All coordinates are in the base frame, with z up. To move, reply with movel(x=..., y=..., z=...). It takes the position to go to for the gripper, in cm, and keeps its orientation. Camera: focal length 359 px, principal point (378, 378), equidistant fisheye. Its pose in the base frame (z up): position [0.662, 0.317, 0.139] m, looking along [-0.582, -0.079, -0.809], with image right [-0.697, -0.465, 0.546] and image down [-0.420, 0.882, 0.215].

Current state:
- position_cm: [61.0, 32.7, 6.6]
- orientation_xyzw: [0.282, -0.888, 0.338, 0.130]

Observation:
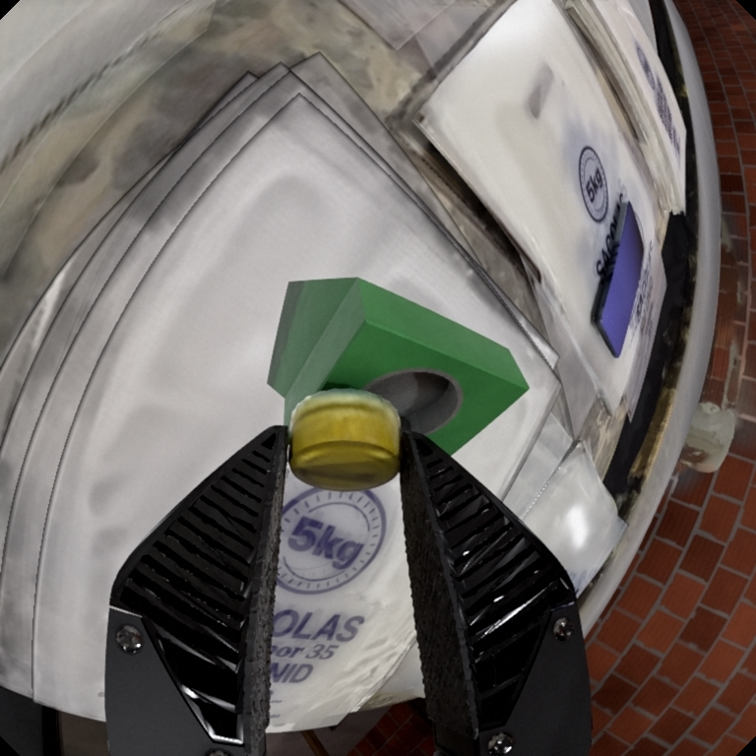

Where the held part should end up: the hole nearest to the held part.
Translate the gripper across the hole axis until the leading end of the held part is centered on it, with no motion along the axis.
movel(x=59.7, y=31.8, z=7.3)
